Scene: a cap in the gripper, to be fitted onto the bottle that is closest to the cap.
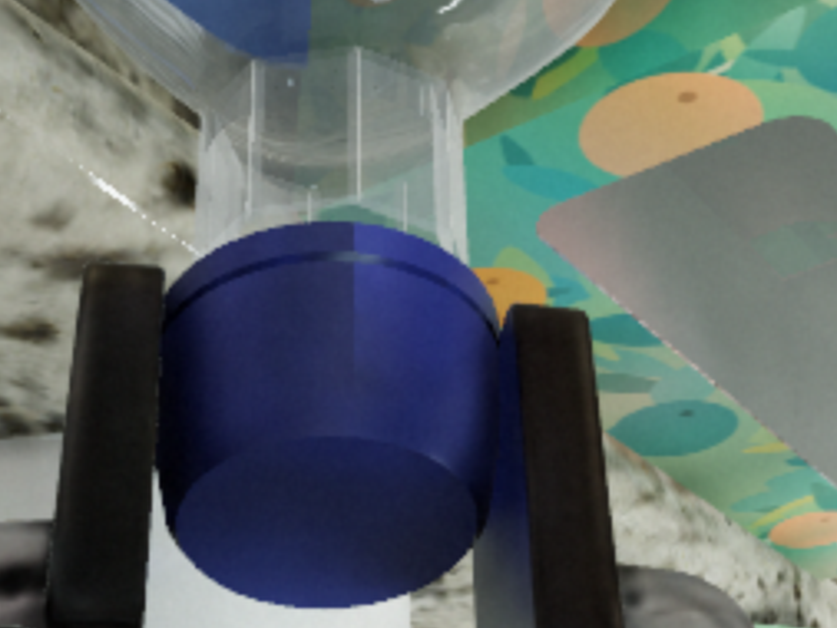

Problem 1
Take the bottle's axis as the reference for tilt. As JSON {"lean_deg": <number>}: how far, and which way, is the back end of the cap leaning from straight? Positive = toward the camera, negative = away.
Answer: {"lean_deg": 11.9}
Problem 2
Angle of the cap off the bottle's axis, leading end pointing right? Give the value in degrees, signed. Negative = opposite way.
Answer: -0.9
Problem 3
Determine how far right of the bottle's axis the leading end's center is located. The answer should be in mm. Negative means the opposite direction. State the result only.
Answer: -1
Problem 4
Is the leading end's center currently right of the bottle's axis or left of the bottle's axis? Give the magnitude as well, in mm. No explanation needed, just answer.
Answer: Left, 1 mm
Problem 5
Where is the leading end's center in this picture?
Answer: (325, 336)
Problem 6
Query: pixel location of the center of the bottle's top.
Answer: (331, 273)
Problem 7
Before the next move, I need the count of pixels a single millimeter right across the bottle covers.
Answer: 10.7
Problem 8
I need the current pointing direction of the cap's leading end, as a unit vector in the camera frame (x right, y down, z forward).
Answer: [0.01, -0.68, 0.73]
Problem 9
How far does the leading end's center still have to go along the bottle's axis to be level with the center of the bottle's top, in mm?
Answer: 7 mm
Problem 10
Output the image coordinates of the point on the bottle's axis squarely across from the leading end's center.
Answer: (331, 336)
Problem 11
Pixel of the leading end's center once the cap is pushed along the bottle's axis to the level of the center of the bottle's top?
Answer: (326, 272)
